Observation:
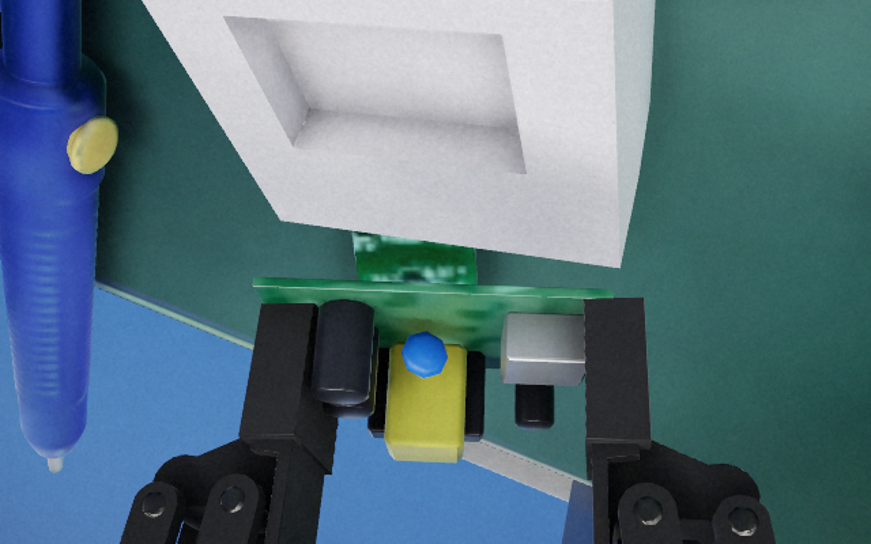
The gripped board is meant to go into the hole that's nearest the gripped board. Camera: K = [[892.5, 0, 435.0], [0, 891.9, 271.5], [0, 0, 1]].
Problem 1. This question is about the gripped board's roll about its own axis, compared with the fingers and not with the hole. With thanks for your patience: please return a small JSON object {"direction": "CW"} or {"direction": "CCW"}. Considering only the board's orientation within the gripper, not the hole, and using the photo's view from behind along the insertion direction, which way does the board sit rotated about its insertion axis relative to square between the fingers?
{"direction": "CW"}

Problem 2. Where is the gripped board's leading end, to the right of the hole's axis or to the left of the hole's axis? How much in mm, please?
20.0 mm right

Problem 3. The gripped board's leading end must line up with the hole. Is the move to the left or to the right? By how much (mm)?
20.0 mm left

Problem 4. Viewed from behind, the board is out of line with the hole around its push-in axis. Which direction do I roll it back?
Counterclockwise

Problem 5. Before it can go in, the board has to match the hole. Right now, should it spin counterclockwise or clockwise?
counterclockwise

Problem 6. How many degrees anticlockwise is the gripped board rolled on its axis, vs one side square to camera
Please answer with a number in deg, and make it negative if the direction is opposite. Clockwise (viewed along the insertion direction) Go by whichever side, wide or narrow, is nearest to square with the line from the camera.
+2

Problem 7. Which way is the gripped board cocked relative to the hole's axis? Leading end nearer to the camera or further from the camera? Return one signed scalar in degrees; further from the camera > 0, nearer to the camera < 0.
-2

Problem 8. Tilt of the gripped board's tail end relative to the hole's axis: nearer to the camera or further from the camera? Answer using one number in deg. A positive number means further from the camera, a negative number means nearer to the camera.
+2

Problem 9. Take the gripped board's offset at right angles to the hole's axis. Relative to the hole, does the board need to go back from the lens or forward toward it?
Back from the lens, 10.0 mm.

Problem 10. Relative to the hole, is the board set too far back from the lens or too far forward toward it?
Too far forward toward the lens, 10.0 mm.

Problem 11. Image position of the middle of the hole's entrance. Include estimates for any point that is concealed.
x=382, y=99

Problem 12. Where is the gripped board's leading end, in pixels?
x=435, y=325

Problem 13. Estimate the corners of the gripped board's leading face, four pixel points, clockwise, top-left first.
x=253, y=276, x=614, y=289, x=578, y=364, x=296, y=353

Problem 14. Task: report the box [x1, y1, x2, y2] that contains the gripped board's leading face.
[253, 276, 614, 364]

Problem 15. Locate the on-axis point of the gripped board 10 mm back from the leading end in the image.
x=432, y=389

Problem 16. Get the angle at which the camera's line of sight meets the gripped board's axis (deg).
72

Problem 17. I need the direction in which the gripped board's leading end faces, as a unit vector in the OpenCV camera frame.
[0.04, -0.93, 0.37]

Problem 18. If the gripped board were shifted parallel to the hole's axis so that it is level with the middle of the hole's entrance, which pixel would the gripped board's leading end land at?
x=500, y=104

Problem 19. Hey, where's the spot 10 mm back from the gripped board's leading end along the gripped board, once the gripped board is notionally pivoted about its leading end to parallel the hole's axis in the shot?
x=417, y=386
